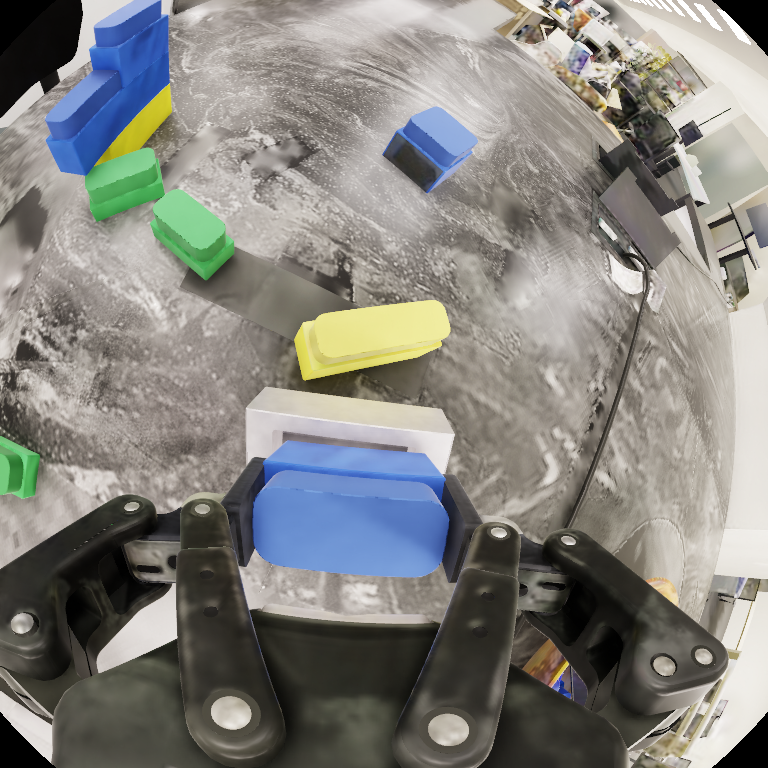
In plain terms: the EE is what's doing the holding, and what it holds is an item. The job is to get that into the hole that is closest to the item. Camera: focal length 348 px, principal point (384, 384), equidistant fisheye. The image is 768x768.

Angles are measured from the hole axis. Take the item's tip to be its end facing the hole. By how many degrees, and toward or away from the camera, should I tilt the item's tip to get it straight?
15 degrees, toward the camera.
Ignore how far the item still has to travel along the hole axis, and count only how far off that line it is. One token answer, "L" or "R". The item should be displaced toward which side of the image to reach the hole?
L
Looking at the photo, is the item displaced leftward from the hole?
No
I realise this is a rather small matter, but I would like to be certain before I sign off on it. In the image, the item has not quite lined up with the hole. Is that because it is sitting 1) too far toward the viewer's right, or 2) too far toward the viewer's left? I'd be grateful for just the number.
1
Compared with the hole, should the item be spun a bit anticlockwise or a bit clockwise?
clockwise
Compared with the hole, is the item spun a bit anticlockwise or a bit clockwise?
anticlockwise
